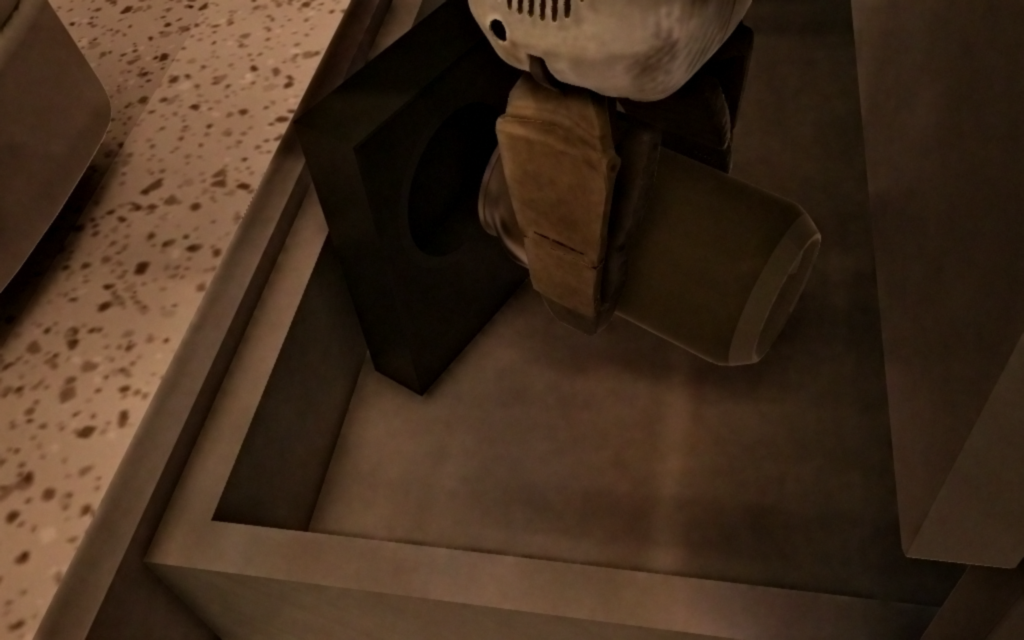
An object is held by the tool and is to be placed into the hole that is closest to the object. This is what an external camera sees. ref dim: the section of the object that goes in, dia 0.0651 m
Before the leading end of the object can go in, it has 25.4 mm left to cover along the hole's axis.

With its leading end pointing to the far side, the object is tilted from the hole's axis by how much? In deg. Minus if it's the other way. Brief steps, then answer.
If it were straight, the object would be seen about 61° from end-on
It's seen about 63° from end-on
Its back end leans 63 - 61 = 2° to the far side, so its leading end points to the near side
Answer: -2
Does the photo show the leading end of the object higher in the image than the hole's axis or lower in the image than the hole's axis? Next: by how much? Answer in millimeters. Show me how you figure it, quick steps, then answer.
Leading end at (516,173), hole at (460,181)
Gap along the axis ≈ 25.4 mm
Pushed straight in, it lands at (468,154)
Its miss has a component of 27.7 px toward the top of the picture
Scale that way ≈ 2.34 px/mm
Offset = 27.7 / 2.34 = 11.8 mm
Answer: Higher, 11.8 mm
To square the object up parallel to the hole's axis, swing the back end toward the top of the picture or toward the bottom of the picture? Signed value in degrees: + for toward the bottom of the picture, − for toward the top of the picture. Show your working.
Leading end at (516,173)
50 mm back along its center line: (619,221)
If it were straight, that would be at (620,215)
The difference has a component of 6.2 px toward the bottom of the picture
At about 2.56 px/mm, that's 6.2 / 2.56 = 2.4 mm
Its back end leans asin(2.4 / 50) = 3° that way, so its leading end points toward the top of the picture
Answer: -3
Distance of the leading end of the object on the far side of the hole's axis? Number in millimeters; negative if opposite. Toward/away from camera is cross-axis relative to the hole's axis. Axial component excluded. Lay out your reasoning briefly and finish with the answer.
Leading end at (516,173), hole at (460,181)
Gap along the axis ≈ 25.4 mm
Pushed straight in, it lands at (468,154)
Its miss has a component of 2.4 px to the near side
Scale that way ≈ 1.23 px/mm
Offset = 2.4 / 1.23 = 2.0 mm
Answer: -2.0
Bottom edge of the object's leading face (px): (489,233)
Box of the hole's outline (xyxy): [407, 101, 507, 256]
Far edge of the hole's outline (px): (497,195)
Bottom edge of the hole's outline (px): (431,256)
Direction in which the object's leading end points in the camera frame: [-0.81, -0.44, 0.39]
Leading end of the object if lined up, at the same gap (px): (508,201)
